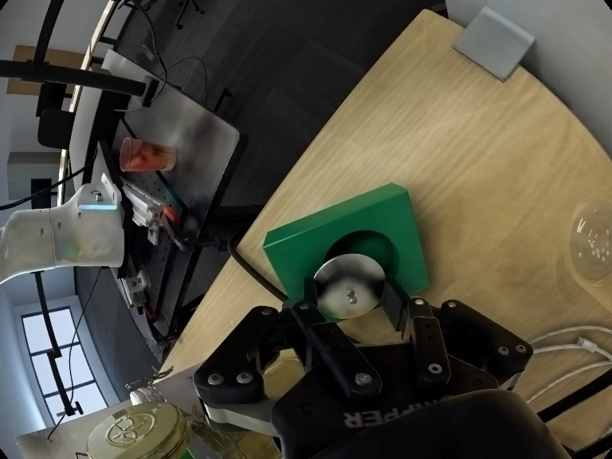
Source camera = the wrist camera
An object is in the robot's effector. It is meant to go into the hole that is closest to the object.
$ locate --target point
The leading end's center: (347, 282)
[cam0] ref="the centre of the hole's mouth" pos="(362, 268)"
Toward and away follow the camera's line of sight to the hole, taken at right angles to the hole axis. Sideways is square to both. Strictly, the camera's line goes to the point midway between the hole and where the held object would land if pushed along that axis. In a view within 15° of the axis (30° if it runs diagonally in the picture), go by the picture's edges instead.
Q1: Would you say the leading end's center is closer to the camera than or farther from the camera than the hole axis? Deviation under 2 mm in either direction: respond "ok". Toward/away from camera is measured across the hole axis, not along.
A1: Farther
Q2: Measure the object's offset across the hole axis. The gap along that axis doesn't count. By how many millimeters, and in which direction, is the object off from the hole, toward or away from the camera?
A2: 6.0 mm away from the camera
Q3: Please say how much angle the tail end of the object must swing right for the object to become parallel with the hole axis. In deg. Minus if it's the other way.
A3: 1
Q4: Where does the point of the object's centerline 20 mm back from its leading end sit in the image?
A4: (352, 298)
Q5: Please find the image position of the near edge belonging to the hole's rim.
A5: (348, 233)
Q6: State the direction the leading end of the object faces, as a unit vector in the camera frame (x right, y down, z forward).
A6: [-0.02, -0.32, 0.95]
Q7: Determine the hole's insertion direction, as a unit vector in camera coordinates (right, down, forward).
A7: [-0.03, -0.32, 0.95]
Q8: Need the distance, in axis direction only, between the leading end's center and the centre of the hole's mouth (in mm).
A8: 0.7 mm
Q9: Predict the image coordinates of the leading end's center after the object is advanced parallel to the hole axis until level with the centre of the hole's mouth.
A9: (347, 282)
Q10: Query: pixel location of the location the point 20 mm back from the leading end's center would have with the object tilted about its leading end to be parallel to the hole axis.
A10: (352, 298)
